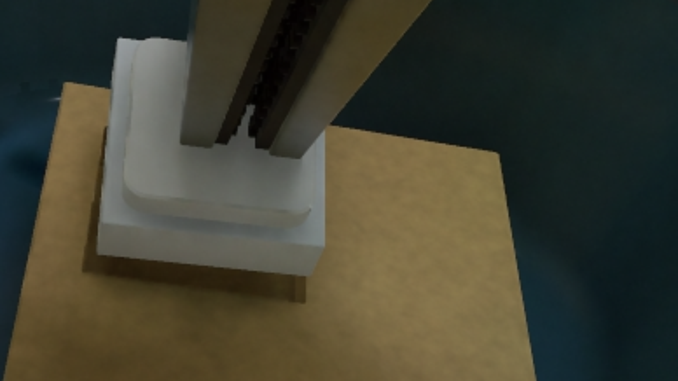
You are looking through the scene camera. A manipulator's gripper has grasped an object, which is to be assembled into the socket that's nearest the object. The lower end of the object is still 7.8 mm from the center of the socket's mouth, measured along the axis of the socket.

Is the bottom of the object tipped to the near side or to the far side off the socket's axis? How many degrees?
Far side, 17°
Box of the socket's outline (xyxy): [80, 125, 306, 304]

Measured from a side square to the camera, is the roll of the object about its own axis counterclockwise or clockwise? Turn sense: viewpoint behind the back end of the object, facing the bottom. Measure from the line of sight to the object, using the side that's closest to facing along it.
Counterclockwise
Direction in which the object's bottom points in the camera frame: [-0.21, 0.44, 0.87]
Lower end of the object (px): x=209, y=173
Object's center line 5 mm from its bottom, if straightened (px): x=214, y=148
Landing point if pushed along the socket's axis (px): x=201, y=211
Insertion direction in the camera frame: [-0.21, 0.69, 0.70]

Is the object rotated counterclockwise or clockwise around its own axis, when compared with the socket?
Counterclockwise
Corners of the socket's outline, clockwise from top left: x=104, y=125, x=305, y=158, x=306, y=304, x=80, y=271
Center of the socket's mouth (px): x=200, y=211
